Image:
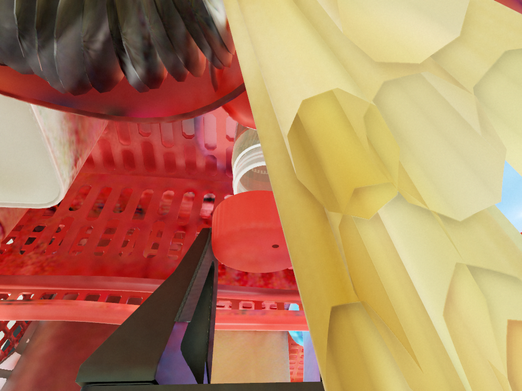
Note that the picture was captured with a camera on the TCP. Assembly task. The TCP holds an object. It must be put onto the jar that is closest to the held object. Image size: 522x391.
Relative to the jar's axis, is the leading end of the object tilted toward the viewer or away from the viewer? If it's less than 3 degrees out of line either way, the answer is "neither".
toward
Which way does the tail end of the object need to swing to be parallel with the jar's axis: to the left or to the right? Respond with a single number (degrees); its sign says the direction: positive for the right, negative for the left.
-1
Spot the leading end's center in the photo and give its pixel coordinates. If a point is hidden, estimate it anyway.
(260, 219)
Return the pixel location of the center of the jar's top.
(267, 191)
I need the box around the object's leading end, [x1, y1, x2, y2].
[212, 189, 307, 243]
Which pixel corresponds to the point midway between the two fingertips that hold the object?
(260, 234)
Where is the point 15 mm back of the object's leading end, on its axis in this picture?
(260, 248)
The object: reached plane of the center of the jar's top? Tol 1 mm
no
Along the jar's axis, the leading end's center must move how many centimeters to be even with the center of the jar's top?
2.17 cm
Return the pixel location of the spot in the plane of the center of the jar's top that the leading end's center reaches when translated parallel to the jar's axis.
(260, 190)
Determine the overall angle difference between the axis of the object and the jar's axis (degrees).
14 degrees
